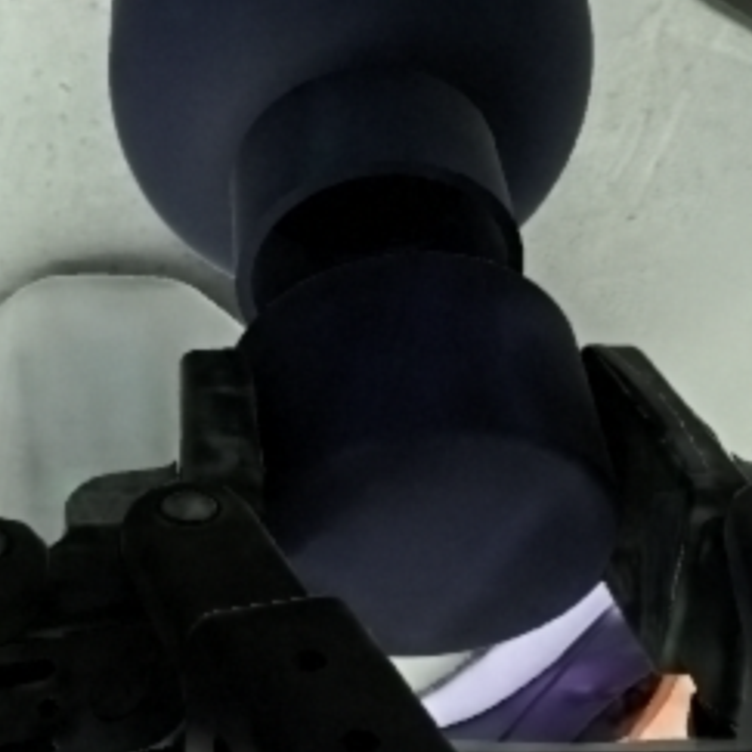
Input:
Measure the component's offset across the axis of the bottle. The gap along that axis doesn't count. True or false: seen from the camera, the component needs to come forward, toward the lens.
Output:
True
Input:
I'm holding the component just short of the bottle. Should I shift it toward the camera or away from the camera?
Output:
I should shift it toward the camera.
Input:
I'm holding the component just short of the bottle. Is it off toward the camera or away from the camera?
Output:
It's off away from the camera.
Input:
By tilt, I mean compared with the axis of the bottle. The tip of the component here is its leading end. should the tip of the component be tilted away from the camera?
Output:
yes
